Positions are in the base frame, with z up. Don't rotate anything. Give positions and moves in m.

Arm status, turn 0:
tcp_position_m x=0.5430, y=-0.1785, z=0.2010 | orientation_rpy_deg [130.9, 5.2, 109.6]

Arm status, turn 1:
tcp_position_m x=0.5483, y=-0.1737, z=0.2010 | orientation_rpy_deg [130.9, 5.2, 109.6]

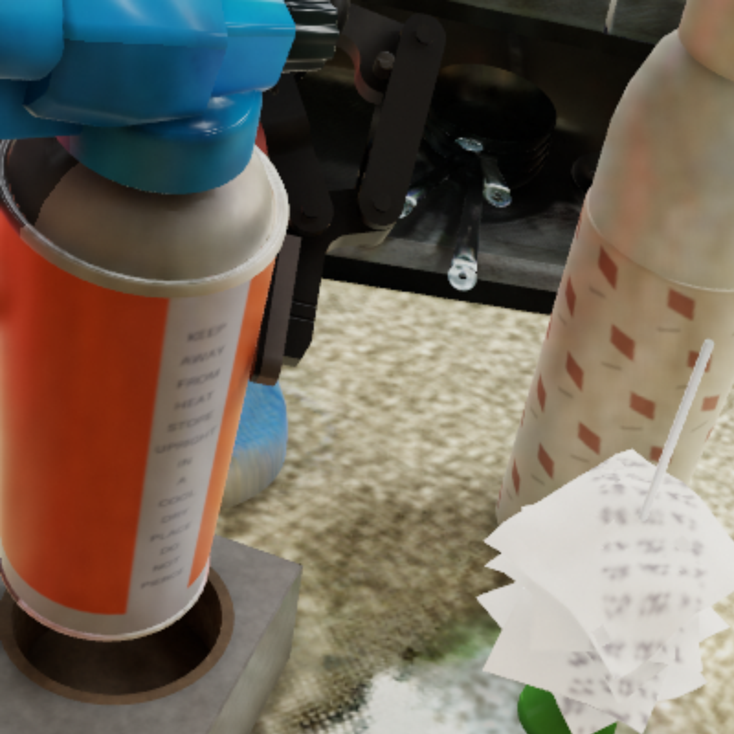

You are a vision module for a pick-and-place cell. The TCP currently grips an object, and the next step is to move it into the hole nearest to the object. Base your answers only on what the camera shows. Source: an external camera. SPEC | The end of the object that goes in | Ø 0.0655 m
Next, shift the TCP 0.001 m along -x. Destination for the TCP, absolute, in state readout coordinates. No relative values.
x=0.5473, y=-0.1737, z=0.2010
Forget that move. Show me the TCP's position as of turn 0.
x=0.5430, y=-0.1785, z=0.2010
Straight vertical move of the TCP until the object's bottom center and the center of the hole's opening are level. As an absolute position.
x=0.5483, y=-0.1737, z=0.1848
